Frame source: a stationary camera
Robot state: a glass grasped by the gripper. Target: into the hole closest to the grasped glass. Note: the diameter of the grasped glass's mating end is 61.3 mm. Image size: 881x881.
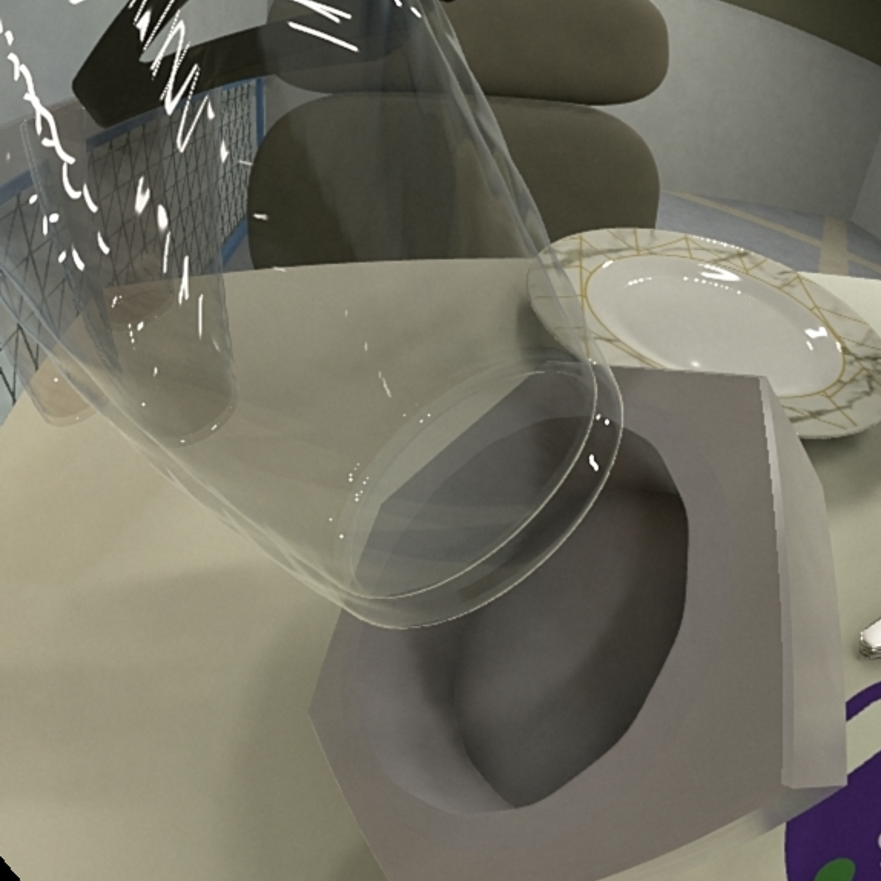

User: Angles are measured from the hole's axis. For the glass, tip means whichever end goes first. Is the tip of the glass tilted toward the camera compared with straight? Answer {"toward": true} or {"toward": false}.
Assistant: {"toward": false}
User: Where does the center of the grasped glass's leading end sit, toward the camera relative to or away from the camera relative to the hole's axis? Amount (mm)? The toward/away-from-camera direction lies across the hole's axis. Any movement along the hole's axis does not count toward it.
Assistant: 12 mm away
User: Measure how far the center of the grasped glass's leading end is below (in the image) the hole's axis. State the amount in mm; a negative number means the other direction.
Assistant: -13
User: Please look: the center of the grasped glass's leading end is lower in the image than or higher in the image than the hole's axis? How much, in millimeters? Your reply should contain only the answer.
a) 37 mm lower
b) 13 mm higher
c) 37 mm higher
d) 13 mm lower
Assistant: b
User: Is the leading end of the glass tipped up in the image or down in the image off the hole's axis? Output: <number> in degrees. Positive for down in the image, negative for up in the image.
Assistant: 9
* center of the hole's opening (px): (485, 592)
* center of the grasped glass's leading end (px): (465, 476)
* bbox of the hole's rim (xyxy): [355, 416, 688, 814]
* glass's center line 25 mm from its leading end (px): (368, 359)
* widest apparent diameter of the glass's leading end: 348 px
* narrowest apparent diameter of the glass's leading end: 186 px
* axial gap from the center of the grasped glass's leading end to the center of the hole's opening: 7 mm
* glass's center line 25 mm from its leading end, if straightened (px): (348, 379)
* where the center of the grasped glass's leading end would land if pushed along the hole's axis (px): (495, 499)
